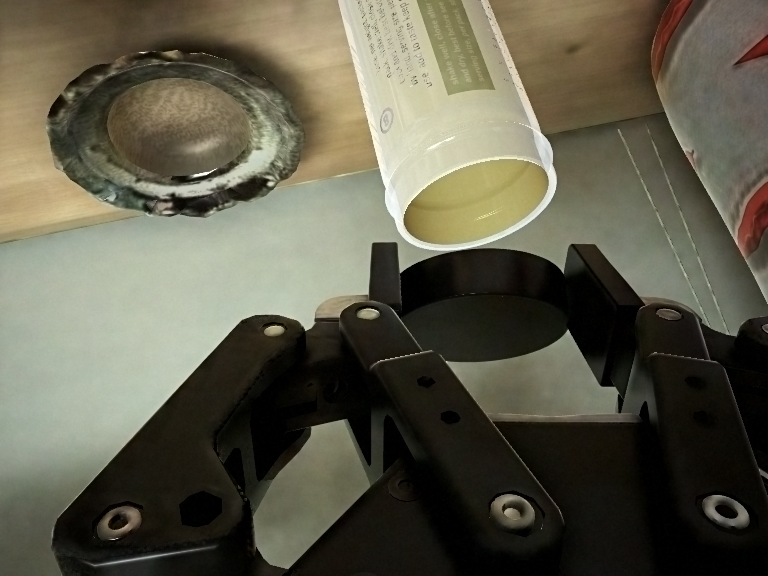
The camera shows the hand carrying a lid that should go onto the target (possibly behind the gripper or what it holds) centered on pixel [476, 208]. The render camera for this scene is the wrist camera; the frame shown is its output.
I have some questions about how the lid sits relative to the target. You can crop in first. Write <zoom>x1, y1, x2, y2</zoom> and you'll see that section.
<zoom>260, 50, 590, 380</zoom>
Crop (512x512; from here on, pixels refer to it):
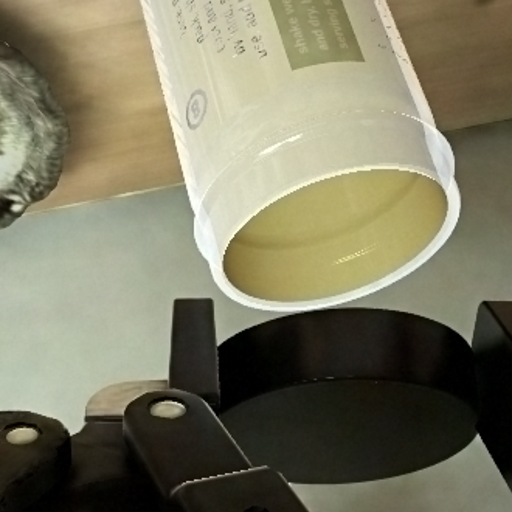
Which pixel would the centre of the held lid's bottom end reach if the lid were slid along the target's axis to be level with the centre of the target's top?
[311, 299]
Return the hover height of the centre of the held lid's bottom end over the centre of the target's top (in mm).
16.9
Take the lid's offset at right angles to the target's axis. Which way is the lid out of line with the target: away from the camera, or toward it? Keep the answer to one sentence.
It is out of line away from the camera.
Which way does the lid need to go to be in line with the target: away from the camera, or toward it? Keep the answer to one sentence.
It needs to go toward the camera.
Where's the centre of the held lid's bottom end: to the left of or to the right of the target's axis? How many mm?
7.4 mm left
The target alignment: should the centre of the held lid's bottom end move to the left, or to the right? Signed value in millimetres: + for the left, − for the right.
-7.4
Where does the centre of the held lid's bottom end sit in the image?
[334, 375]
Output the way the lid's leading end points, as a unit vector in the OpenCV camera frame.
[0.00, -0.89, 0.45]
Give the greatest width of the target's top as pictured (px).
263
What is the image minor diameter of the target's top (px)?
130
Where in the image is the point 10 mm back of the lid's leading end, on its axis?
[338, 424]
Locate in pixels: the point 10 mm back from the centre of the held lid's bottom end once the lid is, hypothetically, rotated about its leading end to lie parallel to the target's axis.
[348, 423]
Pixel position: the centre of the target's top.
[336, 245]
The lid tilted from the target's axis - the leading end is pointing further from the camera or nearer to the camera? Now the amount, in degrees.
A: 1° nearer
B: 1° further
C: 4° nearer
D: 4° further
D
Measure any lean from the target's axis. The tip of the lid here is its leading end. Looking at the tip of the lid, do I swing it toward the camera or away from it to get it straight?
Toward
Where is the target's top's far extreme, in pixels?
[351, 301]
